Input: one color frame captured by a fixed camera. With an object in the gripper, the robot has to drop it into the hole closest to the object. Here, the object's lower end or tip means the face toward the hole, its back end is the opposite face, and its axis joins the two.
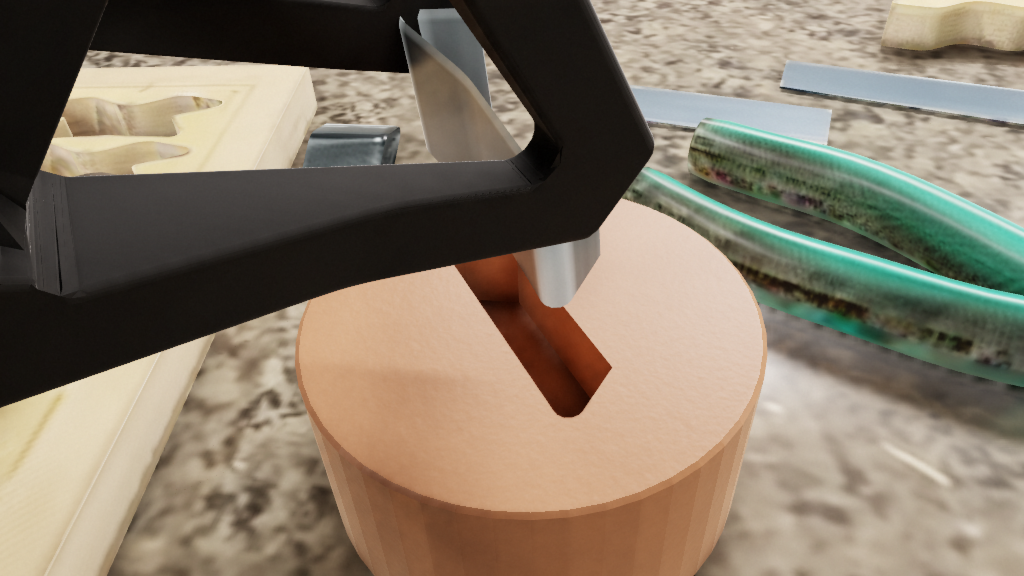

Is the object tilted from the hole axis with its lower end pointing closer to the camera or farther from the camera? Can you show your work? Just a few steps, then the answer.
If it were straight, the object would be seen about 55° from end-on
It's seen about 51° from end-on
Its back end leans 55 - 51 = 4° closer to the camera, so its lower end points farther from the camera
Final answer: farther
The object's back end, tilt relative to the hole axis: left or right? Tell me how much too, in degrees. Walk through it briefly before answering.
Lower end at [511, 204]
20 mm back along its center line: [495, 90]
If it were straight, that would be at [505, 84]
The difference has a component of 10.8 px left
At about 7.28 px/mm, that's 10.8 / 7.28 = 1.5 mm
Its back end leans asin(1.5 / 20) = 4° that way, so its lower end points right
Final answer: 4 degrees left
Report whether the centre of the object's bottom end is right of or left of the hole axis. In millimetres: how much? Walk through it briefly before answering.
Lower end at [511, 204], hole at [528, 314]
Gap along the axis ≈ 24.9 mm
Pushed straight in, it lands at [516, 320]
Its miss has a component of 12.1 px left
Scale that way ≈ 5.66 px/mm
Offset = 12.1 / 5.66 = 2.1 mm
Final answer: 2.1 mm left
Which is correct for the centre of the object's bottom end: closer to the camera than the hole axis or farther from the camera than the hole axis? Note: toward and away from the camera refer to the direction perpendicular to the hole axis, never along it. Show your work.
Lower end at [511, 204], hole at [528, 314]
Gap along the axis ≈ 24.9 mm
Pushed straight in, it lands at [516, 320]
Its miss has a component of 6.0 px closer to the camera
Scale that way ≈ 3.89 px/mm
Offset = 6.0 / 3.89 = 1.5 mm
Final answer: closer
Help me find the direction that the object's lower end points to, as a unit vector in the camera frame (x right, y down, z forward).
[0.11, 0.70, 0.70]
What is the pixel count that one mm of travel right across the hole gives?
5.6
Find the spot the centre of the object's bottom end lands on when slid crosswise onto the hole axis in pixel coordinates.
[524, 198]
